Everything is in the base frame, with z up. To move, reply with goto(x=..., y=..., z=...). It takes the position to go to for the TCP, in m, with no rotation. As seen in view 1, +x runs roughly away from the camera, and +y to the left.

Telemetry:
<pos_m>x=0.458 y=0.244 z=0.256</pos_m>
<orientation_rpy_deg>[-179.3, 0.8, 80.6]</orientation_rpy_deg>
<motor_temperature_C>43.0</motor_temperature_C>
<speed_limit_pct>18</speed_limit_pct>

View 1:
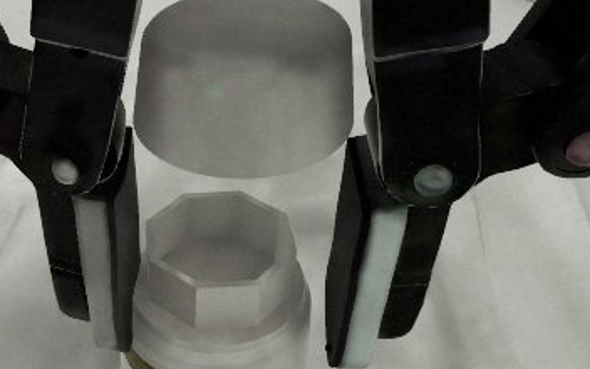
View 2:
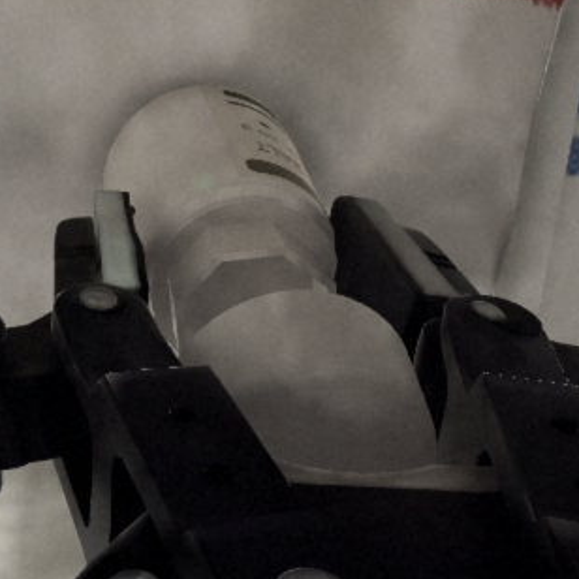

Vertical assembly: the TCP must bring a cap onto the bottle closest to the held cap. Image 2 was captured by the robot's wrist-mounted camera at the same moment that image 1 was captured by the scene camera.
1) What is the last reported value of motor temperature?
43.0 C
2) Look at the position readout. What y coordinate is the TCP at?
0.244 m
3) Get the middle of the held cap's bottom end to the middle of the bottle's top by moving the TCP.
goto(x=0.464, y=0.245, z=0.227)
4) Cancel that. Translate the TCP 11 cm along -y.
goto(x=0.458, y=0.134, z=0.256)
